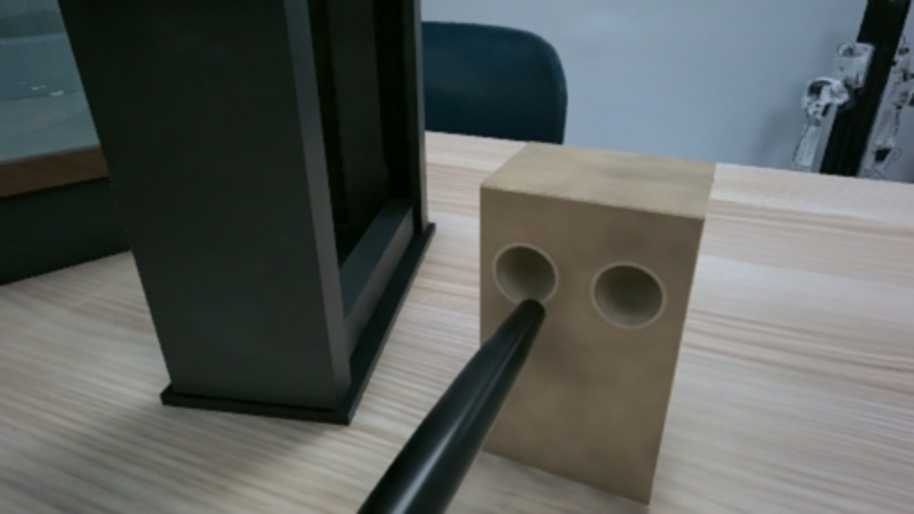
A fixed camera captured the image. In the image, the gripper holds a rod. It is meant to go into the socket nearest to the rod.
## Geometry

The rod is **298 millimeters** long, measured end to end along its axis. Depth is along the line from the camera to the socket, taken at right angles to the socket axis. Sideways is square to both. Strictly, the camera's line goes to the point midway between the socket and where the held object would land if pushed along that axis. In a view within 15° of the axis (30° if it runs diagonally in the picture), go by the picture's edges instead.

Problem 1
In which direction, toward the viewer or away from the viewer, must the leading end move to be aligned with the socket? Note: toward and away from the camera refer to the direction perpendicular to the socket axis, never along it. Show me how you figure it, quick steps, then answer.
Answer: Leading end at (533, 308), socket at (524, 275)
Gap along the axis ≈ 6.3 mm
Pushed straight in, it lands at (541, 296)
Its miss has a component of 7.7 px away from the viewer
Scale that way ≈ 3.31 px/mm
Offset = 7.7 / 3.31 = 2.3 mm
Answer: toward
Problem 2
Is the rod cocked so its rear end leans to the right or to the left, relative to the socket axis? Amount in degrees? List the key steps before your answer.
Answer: Leading end at (533, 308)
50 mm back along its center line: (443, 451)
If it were straight, that would be at (443, 451)
The difference has a component of 0.7 px to the left
At about 5.83 px/mm, that's 0.7 / 5.83 = 0.1 mm
Its rear end leans asin(0.1 / 50) = 0° that way
Answer: 0 degrees
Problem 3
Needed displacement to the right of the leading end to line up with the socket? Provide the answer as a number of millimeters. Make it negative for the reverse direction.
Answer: -6.4
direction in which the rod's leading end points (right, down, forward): [0.42, -0.42, 0.80]
